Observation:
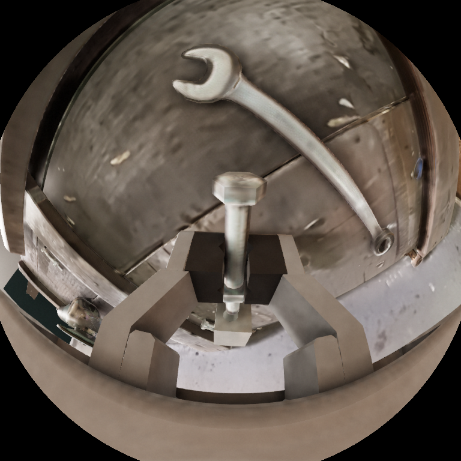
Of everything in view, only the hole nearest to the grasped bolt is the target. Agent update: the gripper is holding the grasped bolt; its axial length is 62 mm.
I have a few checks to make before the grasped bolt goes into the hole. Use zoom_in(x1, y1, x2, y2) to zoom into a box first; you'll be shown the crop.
zoom_in(170, 240, 270, 340)
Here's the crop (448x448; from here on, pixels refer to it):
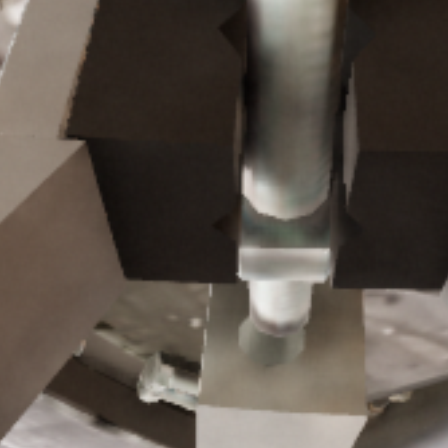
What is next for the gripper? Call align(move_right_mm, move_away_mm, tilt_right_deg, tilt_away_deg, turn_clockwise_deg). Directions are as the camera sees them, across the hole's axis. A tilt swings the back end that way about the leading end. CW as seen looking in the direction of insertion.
align(-0.3, -0.9, 4, 0, 0)
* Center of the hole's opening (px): (271, 337)
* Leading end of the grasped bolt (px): (279, 315)
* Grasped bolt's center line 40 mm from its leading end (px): (293, 24)
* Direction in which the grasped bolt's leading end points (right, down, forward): [-0.02, 0.83, 0.56]
